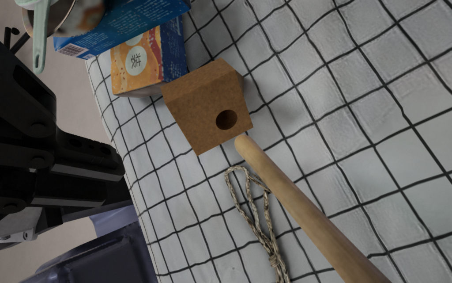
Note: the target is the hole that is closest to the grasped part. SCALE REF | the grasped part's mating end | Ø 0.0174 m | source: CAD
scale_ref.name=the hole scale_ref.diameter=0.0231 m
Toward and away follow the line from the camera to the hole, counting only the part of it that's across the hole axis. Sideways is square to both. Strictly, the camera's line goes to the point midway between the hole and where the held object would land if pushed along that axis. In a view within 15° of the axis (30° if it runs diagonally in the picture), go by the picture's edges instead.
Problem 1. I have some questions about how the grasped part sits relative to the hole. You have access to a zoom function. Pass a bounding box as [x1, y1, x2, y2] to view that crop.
[170, 90, 280, 200]
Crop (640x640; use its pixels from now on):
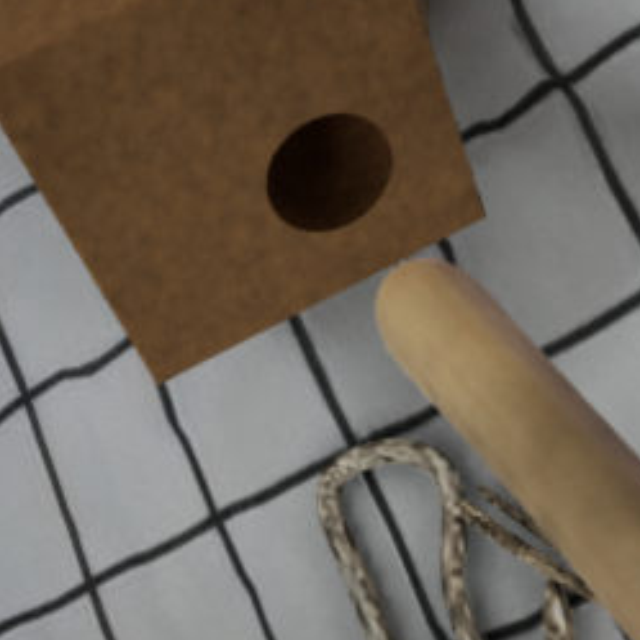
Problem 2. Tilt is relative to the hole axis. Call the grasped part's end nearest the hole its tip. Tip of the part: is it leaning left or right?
Left.
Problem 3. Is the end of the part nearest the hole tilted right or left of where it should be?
left
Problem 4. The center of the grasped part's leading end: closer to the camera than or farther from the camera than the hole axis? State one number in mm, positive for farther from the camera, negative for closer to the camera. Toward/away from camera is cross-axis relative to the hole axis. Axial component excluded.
5.8
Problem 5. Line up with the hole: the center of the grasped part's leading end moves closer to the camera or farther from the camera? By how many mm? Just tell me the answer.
closer, 5.8 mm
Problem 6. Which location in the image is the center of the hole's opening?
[330, 174]
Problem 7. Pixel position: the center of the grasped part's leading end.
[411, 291]
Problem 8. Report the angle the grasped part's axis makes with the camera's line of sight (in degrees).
42 degrees
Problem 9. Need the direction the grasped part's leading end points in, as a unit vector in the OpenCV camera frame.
[-0.39, -0.50, 0.77]
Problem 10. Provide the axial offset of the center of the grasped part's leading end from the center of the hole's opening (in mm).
30.1 mm
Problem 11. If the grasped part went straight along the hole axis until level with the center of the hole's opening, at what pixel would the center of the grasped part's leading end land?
[345, 196]
